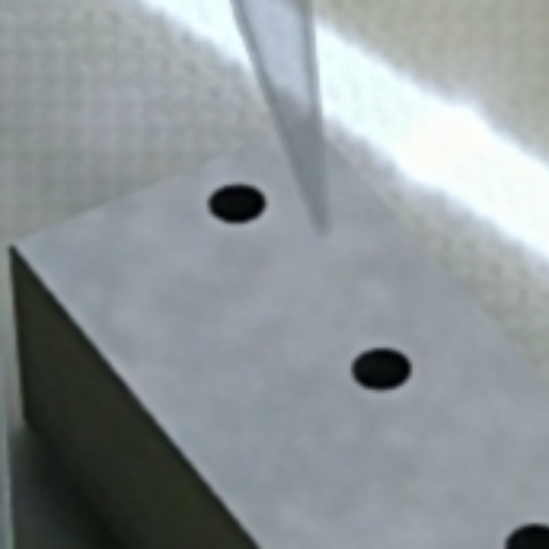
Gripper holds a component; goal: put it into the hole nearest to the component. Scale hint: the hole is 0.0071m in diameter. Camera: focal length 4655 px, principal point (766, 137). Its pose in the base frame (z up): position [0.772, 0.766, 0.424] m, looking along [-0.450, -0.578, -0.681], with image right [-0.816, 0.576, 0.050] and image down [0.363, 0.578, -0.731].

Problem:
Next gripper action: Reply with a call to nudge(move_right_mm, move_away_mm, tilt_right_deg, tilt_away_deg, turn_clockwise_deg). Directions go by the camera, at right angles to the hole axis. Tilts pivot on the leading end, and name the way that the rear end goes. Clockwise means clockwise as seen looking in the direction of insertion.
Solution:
nudge(6.4, 3.3, 8, 5, 0)
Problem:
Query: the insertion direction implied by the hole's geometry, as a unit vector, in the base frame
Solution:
[0.00, 0.00, -1.00]
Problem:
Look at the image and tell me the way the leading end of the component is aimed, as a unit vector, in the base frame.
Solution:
[-0.16, -0.01, -0.99]
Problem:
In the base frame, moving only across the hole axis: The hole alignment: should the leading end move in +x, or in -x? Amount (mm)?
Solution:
7.2 mm -x
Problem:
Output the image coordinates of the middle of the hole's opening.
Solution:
(381, 369)
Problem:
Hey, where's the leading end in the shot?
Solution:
(323, 231)
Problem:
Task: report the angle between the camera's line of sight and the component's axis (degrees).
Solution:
41
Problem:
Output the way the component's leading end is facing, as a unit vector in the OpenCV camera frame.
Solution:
[0.08, 0.66, 0.75]
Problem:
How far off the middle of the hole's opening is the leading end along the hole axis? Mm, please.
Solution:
25.9 mm
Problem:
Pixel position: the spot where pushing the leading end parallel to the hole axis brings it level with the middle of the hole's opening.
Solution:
(326, 390)
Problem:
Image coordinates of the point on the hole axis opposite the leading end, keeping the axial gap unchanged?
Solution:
(380, 210)
